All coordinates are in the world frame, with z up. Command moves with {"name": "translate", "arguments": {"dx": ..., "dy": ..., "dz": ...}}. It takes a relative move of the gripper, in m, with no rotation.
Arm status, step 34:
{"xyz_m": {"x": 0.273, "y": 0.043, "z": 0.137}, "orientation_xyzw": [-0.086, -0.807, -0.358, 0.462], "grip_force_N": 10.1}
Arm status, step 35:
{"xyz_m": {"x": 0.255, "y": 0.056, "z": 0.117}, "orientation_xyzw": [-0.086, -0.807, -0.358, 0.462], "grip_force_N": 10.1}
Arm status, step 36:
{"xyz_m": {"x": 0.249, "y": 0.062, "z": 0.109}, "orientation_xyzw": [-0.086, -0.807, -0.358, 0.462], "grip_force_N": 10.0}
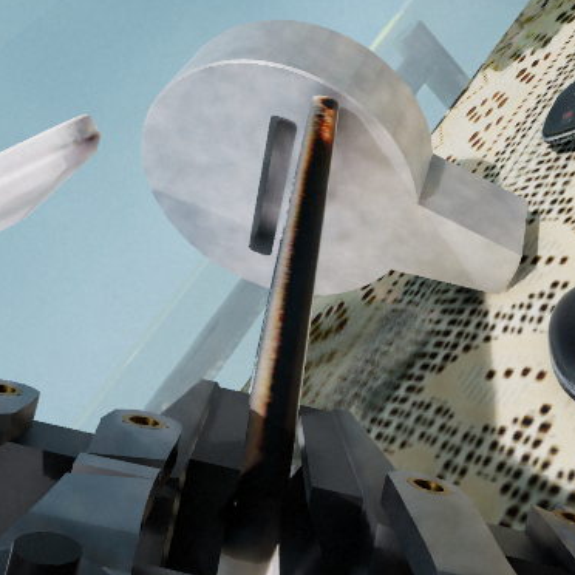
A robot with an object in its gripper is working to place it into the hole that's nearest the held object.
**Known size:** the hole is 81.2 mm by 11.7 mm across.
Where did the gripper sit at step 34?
{"x": 0.273, "y": 0.043, "z": 0.137}
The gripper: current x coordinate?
0.249
